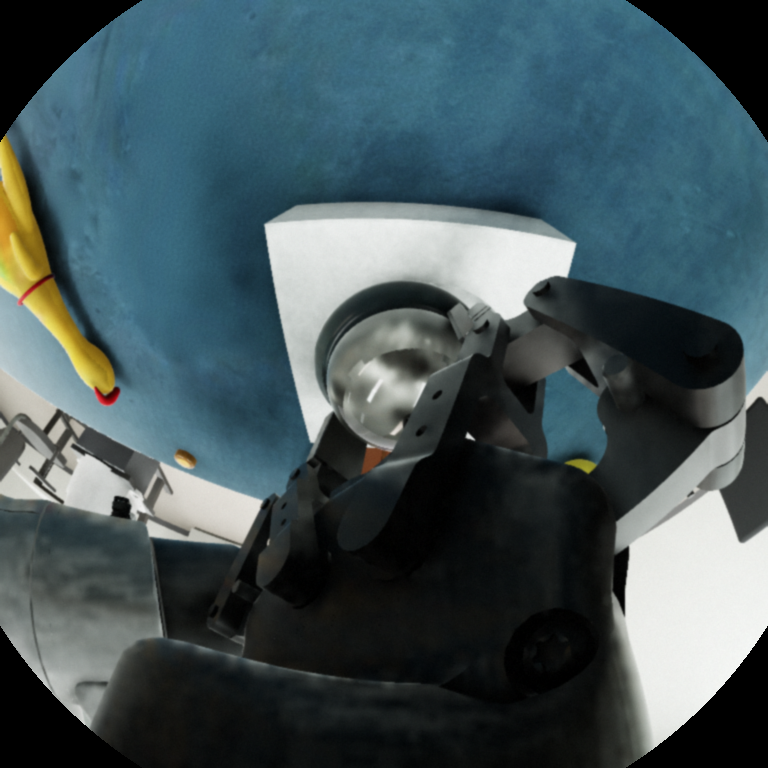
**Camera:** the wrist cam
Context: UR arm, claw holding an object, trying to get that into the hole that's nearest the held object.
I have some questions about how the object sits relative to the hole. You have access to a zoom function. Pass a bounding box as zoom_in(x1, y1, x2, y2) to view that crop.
zoom_in(150, 160, 580, 590)
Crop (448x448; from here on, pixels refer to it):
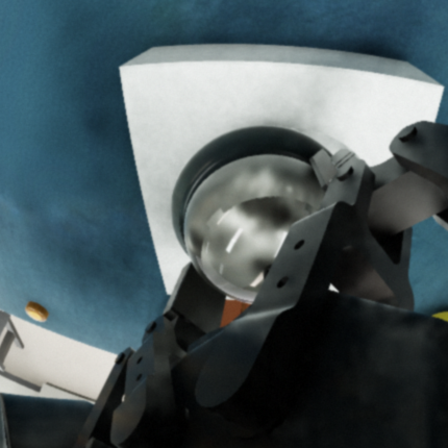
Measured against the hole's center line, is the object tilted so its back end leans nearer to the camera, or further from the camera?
nearer
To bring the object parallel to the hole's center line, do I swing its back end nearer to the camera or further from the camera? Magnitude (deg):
further, 8°
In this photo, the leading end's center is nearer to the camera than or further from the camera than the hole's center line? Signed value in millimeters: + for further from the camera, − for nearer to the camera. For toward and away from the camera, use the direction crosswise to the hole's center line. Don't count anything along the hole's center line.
-4.1
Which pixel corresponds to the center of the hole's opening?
(288, 209)
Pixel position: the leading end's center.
(261, 212)
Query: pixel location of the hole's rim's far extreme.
(286, 267)
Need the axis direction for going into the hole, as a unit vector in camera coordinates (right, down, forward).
[0.08, -0.67, 0.74]
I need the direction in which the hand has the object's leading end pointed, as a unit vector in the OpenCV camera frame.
[-0.04, -0.56, 0.83]
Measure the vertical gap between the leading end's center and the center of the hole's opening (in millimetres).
8.0 mm
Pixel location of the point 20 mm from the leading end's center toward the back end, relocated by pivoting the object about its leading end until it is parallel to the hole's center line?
(260, 243)
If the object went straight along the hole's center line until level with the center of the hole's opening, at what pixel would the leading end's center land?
(262, 202)
